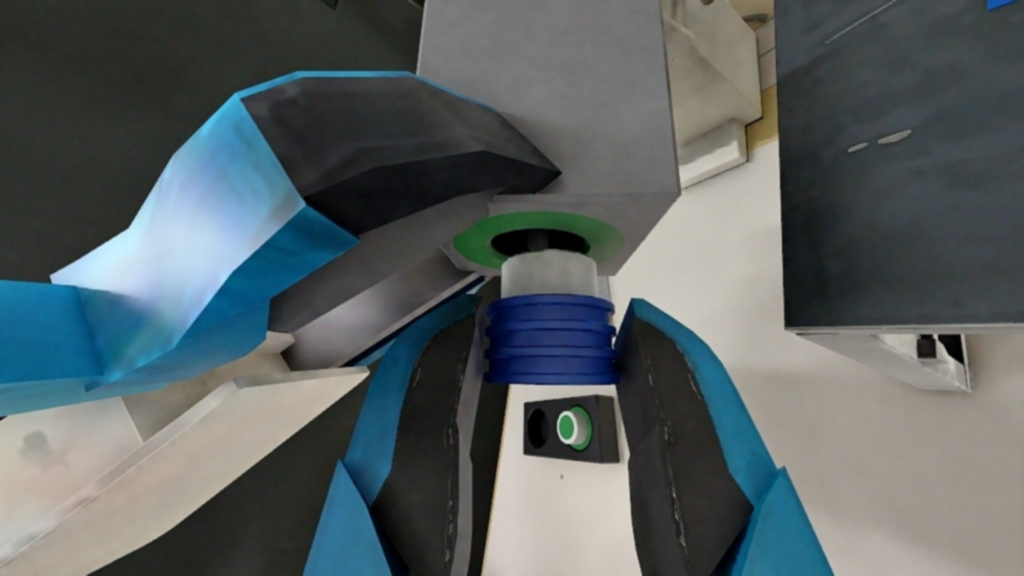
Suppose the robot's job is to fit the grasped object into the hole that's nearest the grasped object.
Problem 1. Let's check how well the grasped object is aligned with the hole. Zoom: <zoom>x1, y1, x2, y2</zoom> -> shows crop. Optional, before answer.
<zoom>430, 170, 660, 400</zoom>
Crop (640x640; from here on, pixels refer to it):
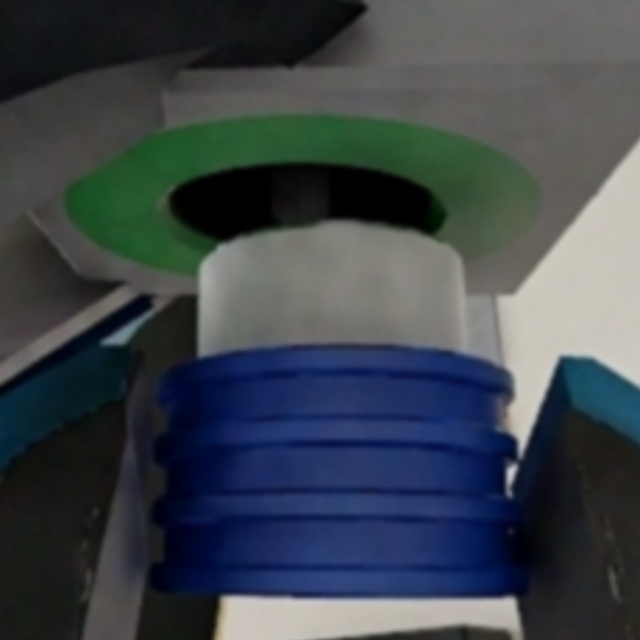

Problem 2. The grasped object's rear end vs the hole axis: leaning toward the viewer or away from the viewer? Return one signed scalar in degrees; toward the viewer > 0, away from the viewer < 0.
+0.9

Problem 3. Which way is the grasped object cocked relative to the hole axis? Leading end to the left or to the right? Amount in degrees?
Left, 0.5°

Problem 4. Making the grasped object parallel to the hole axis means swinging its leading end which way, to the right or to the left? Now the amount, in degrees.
Right, 0.5°

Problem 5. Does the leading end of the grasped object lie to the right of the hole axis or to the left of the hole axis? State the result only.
Right

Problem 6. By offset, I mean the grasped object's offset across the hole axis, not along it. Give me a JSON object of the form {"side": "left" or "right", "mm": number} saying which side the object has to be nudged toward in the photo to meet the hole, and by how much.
{"side": "left", "mm": 3.9}
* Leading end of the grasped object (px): [328, 264]
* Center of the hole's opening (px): [297, 220]
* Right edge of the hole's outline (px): [437, 217]
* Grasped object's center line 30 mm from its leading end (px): [333, 510]
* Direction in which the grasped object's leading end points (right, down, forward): [0.01, -0.97, 0.25]
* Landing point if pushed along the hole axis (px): [328, 220]
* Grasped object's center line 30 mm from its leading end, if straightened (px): [331, 511]
